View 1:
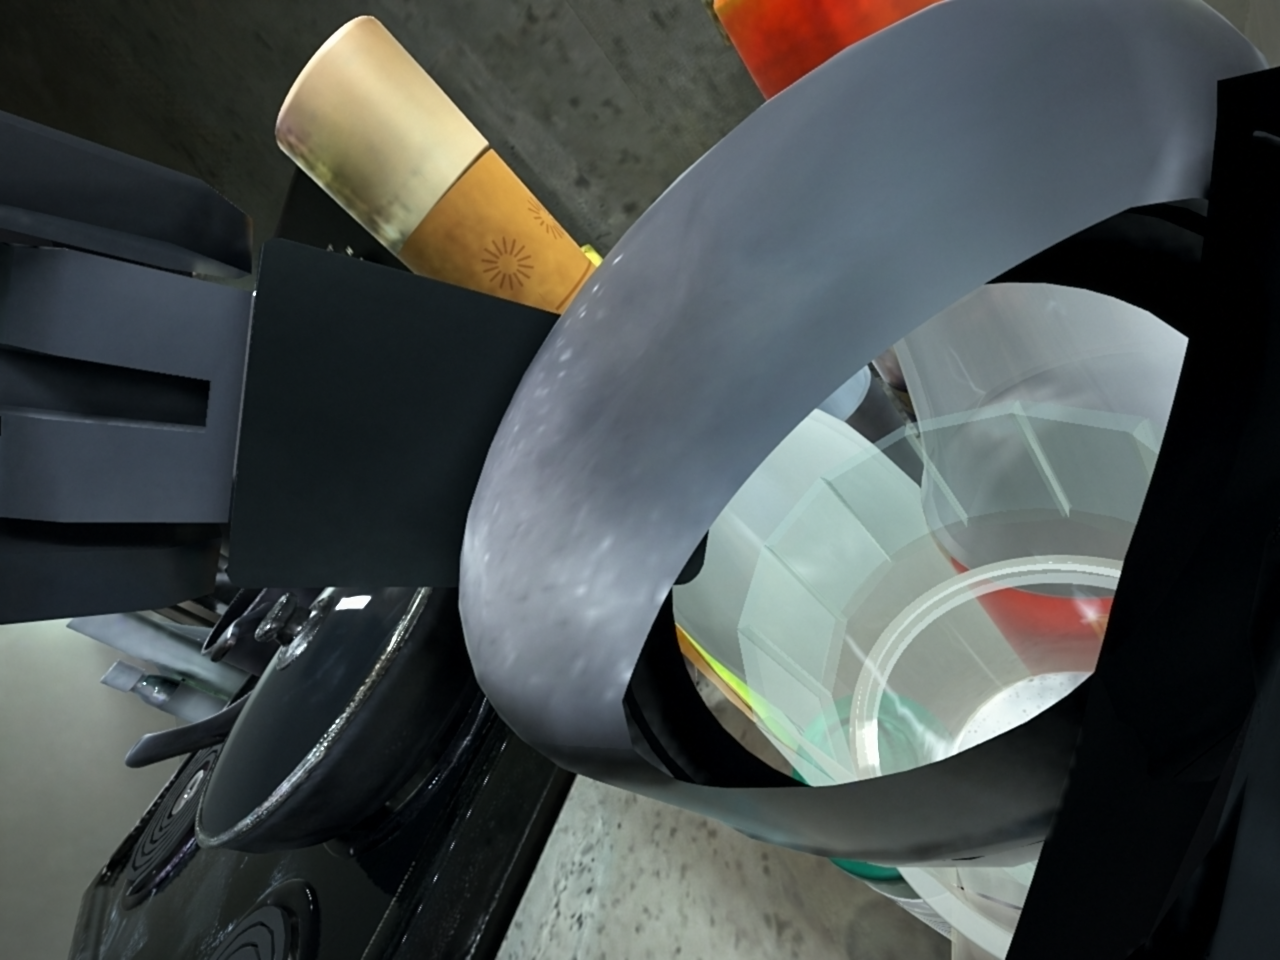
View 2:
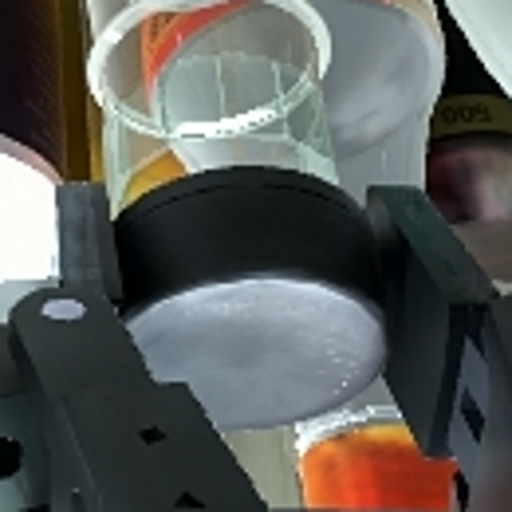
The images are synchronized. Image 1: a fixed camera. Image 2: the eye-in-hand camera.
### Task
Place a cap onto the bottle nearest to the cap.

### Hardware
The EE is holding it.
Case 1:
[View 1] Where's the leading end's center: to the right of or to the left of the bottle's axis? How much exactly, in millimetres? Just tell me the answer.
0 mm
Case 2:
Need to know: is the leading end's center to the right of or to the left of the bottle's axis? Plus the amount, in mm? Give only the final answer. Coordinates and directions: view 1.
0 mm
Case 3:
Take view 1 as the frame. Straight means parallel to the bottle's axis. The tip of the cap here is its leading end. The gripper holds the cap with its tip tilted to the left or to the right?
The tip is tilted to the right.
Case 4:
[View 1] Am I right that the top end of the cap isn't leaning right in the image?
Yes
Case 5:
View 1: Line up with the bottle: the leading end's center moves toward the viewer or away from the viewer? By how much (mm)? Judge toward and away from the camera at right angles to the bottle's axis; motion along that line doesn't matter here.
0 mm
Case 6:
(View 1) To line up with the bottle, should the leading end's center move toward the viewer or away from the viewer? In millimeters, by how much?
0 mm
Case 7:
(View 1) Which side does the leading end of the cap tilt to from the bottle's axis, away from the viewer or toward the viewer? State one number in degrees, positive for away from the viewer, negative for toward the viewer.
5
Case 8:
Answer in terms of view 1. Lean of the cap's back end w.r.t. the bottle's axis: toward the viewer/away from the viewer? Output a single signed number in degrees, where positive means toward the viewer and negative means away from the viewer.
5
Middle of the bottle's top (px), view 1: [937, 581]
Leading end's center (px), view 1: [868, 501]
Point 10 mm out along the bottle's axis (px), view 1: [874, 500]
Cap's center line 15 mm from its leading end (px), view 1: [719, 365]
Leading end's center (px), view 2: [232, 258]
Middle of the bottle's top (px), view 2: [222, 202]
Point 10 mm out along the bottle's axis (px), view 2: [230, 258]
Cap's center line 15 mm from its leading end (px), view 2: [245, 342]
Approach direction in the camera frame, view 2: [0.00, -0.82, 0.58]
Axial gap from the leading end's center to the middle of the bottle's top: 10 mm
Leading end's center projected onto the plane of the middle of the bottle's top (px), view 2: [225, 201]
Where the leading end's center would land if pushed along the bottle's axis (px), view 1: [931, 581]
